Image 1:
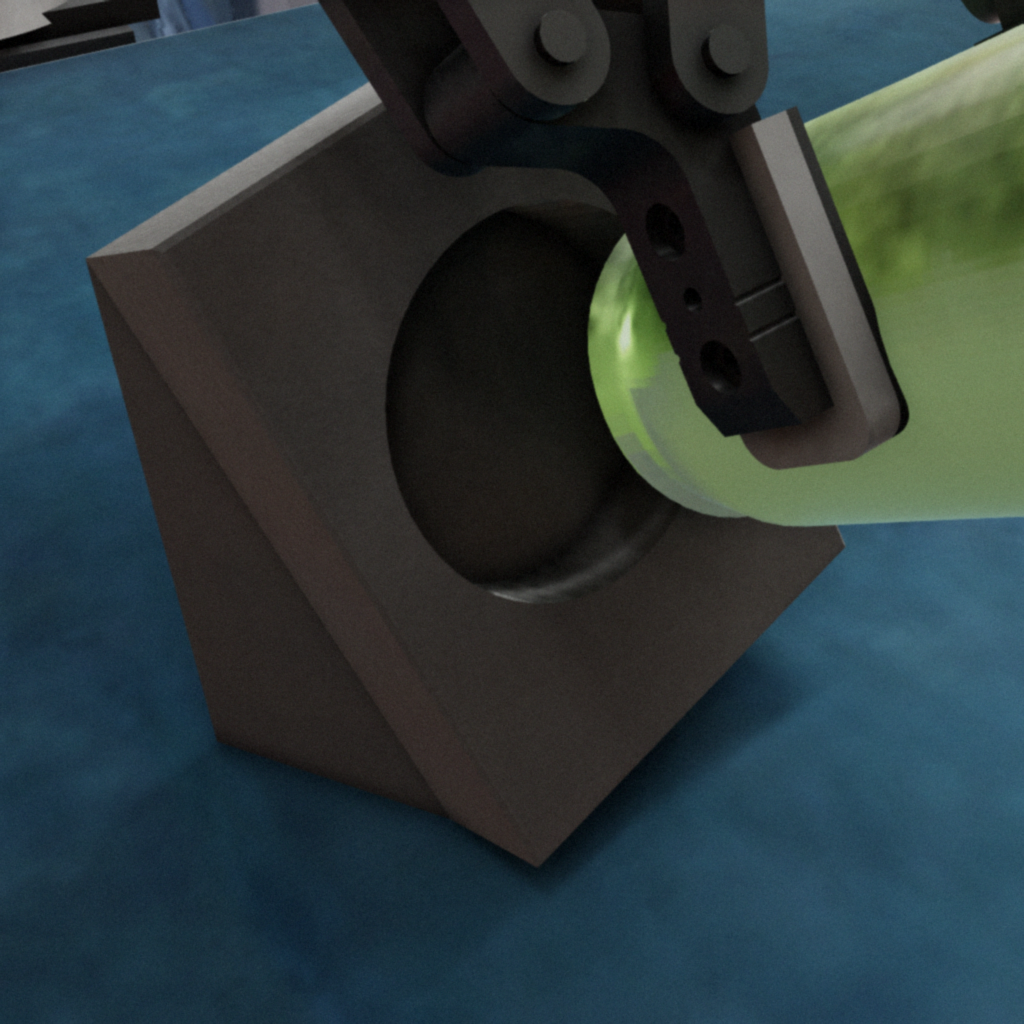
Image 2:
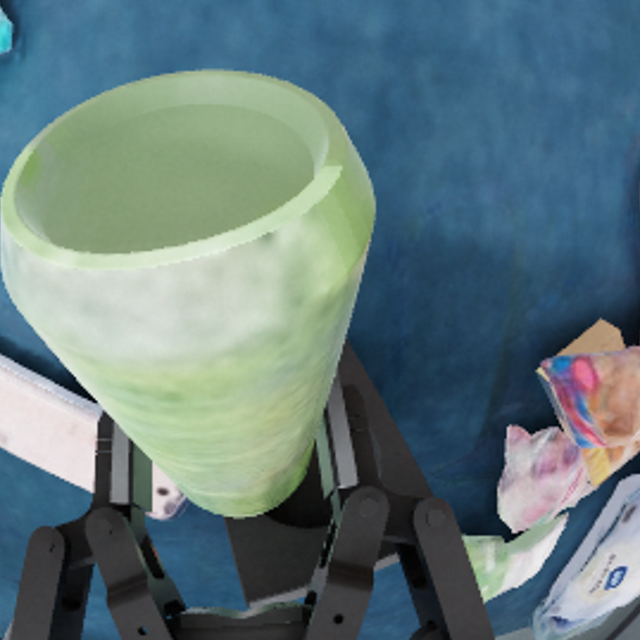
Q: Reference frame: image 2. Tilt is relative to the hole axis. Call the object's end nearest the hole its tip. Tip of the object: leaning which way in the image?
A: Left

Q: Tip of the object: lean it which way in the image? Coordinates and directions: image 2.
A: Right

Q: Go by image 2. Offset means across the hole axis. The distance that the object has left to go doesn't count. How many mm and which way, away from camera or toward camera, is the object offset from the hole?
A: 4.7 mm away from the camera.

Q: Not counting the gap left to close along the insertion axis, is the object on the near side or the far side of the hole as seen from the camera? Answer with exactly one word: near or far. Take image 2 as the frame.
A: far

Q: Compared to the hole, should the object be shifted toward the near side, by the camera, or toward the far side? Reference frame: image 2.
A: Toward the near side, 4.7 mm.

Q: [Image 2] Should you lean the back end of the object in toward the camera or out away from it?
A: away

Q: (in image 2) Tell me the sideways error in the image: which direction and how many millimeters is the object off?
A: Left, 28.8 mm

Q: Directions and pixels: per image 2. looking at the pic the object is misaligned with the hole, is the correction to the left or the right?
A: to the right
